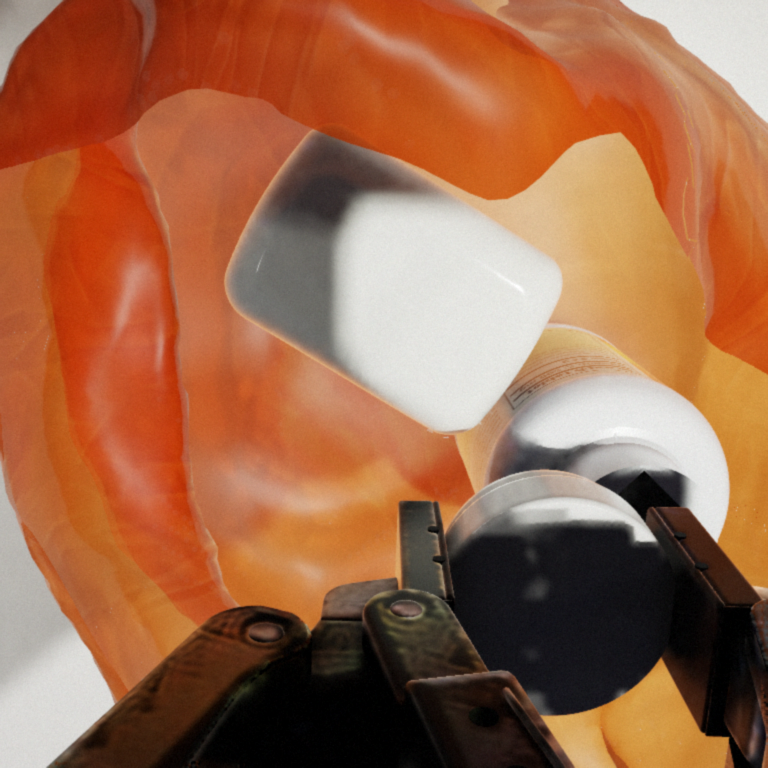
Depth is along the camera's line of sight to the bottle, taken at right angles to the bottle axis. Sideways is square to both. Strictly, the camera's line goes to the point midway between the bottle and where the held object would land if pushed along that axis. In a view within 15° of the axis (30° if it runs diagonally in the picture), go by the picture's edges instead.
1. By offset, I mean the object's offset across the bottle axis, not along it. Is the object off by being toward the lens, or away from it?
Toward the lens, 16 mm.
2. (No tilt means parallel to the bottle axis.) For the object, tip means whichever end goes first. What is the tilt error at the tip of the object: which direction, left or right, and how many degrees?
Right, 2°
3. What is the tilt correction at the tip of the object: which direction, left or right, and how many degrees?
Left, 2°
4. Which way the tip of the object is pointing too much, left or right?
It points too much to the right.
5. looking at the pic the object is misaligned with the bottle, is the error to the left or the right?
to the left
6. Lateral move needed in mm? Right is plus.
18 mm
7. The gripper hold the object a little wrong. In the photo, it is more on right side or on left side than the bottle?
Left side
